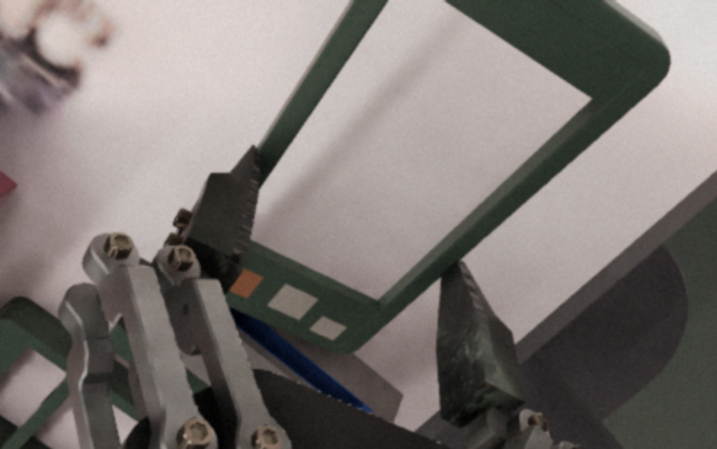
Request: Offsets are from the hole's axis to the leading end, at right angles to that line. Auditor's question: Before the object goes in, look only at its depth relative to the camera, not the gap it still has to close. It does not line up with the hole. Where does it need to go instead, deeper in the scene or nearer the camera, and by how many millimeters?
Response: Deeper in the scene, 6 mm
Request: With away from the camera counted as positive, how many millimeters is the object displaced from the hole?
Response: -6 mm
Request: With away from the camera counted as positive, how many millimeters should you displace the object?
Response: 6 mm
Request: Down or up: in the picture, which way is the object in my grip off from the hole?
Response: up
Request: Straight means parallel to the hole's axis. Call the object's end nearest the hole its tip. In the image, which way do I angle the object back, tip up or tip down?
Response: Tip up
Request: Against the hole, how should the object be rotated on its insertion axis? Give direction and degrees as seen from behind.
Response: Clockwise 11°
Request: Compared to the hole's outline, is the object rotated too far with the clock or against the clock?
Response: against
